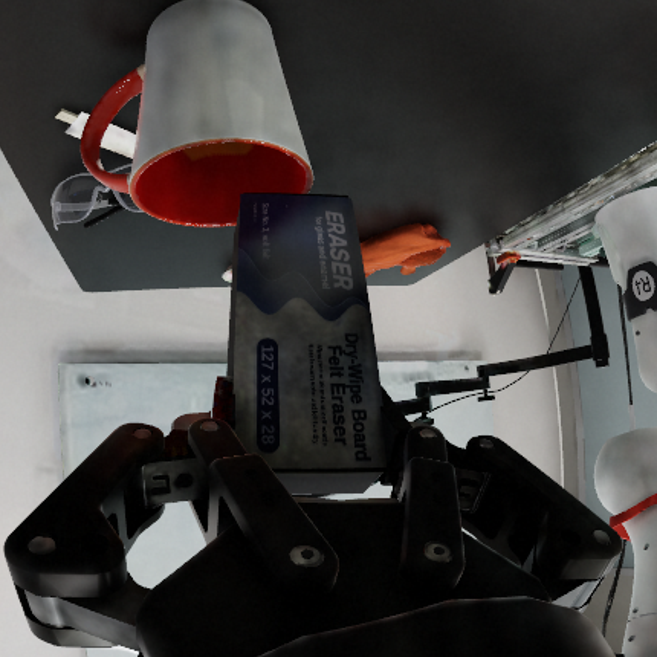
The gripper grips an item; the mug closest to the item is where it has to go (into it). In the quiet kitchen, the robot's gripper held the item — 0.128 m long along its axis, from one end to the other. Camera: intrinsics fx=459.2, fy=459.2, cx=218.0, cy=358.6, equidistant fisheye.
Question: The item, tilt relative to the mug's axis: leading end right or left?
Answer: Right
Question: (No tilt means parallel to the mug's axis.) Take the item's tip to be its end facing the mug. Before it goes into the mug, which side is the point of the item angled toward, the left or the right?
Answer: It's angled toward the right.
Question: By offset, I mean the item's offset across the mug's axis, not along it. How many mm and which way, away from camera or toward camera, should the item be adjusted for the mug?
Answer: 4.0 mm toward the camera.
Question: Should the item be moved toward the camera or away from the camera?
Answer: toward the camera
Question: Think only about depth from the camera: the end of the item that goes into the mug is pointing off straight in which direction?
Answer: Away from the camera
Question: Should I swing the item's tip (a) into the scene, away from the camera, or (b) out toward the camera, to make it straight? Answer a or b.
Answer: b
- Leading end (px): [289, 215]
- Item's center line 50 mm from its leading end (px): [298, 295]
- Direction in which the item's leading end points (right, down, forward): [0.02, -0.86, 0.51]
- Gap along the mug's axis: 14.7 mm
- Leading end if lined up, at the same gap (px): [223, 217]
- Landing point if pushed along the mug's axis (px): [286, 188]
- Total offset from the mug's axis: 31.6 mm
